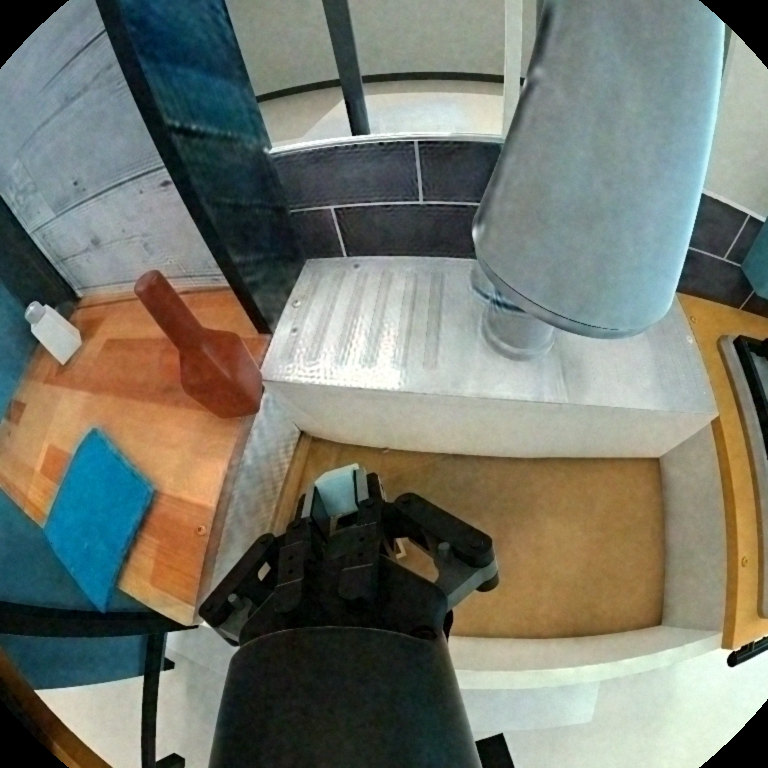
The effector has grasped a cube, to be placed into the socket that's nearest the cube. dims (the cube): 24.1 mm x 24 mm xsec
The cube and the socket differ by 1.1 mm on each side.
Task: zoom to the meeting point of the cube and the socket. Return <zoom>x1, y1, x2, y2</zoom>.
<zoom>290, 460, 400, 570</zoom>
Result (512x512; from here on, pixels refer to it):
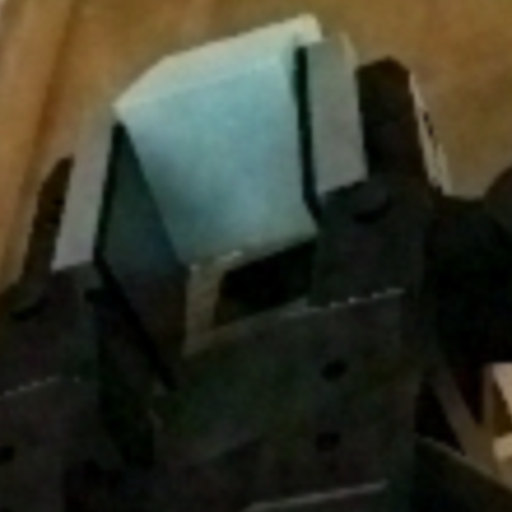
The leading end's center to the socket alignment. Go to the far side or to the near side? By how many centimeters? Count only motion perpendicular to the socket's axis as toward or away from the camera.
Hard to tell from this view: probably between 0.50 cm to the near side and 0.60 cm to the far side. A closer look or another angle would help.
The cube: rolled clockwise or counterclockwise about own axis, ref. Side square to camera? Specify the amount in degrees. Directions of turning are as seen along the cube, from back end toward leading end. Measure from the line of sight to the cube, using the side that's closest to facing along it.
Clockwise, 18.5 deg
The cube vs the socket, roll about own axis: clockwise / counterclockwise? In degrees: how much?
Clockwise, 11.0 deg
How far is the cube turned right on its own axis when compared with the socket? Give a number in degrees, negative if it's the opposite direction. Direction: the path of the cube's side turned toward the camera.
-11.0
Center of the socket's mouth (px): (304, 267)
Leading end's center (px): (277, 218)
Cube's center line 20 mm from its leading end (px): (225, 84)
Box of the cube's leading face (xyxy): [174, 168, 372, 271]
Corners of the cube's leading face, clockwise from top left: (218, 210), (372, 168), (344, 227), (174, 271)
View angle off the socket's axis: 74.5 deg
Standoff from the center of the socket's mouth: 0.80 cm
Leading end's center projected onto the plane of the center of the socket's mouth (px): (299, 270)
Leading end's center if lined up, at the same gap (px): (281, 216)
